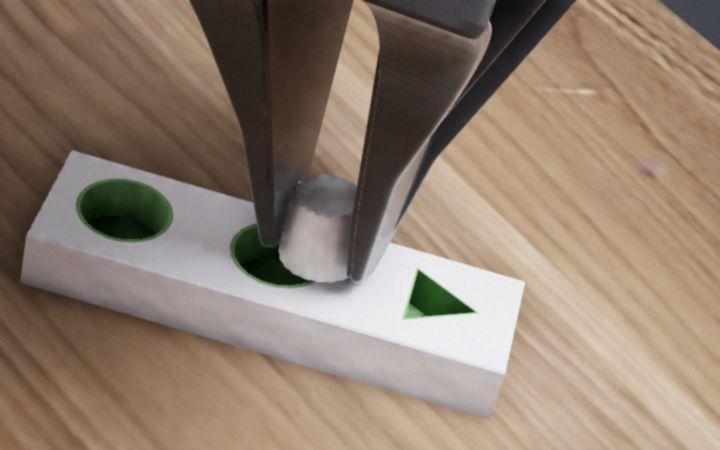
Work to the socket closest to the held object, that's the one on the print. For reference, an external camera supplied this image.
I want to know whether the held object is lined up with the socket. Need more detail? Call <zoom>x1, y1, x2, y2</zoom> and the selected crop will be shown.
<zoom>140, 130, 460, 450</zoom>
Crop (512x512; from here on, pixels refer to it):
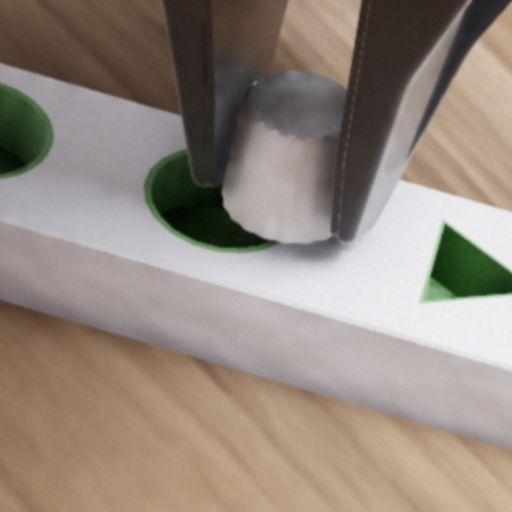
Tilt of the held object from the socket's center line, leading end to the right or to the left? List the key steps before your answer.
Leading end at (288, 201)
10 mm back along its center line: (297, 140)
If it were straight, that would be at (303, 143)
The difference has a component of 6.3 px to the left
At about 7.74 px/mm, that's 6.3 / 7.74 = 0.8 mm
Its tail end leans asin(0.8 / 10) = 5° that way, so its leading end points to the right
=> Right
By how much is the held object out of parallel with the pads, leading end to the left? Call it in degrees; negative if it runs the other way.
-3
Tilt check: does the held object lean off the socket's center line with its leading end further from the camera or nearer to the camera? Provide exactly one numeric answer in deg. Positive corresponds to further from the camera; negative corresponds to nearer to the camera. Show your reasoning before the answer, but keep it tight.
If it were straight, the held object would be seen about 50° from end-on
It's seen about 52° from end-on
Its tail end leans 52 - 50 = 2° further from the camera, so its leading end points nearer to the camera
=> -2
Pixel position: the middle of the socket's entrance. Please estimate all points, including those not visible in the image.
(221, 199)
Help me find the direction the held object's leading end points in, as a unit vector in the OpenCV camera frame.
[-0.13, 0.79, 0.60]
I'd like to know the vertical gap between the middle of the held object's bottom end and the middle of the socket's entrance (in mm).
1.9
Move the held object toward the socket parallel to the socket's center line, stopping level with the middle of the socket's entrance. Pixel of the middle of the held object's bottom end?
(285, 212)
